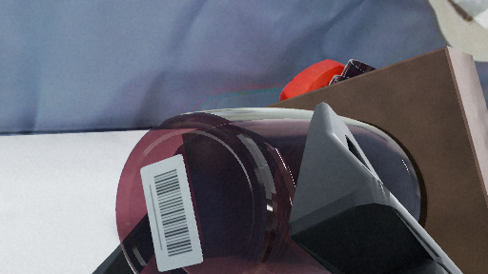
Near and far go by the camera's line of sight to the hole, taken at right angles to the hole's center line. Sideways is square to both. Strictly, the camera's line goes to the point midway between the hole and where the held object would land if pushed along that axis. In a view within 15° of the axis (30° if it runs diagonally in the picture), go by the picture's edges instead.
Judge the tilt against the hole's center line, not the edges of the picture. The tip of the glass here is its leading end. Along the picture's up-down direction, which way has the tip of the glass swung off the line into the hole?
Downward
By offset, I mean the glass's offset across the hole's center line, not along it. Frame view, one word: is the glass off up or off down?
up
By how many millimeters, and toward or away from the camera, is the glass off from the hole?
0.8 mm toward the camera.
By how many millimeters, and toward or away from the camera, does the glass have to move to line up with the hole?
0.8 mm away from the camera.
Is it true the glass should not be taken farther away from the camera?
No
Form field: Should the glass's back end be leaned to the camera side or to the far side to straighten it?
The back end should be leaned 8° to the far side.
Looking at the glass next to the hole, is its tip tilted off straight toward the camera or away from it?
Its tip is tilted off away from the camera.
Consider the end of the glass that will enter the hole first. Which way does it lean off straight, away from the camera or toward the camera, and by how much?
Away from the camera, 8°
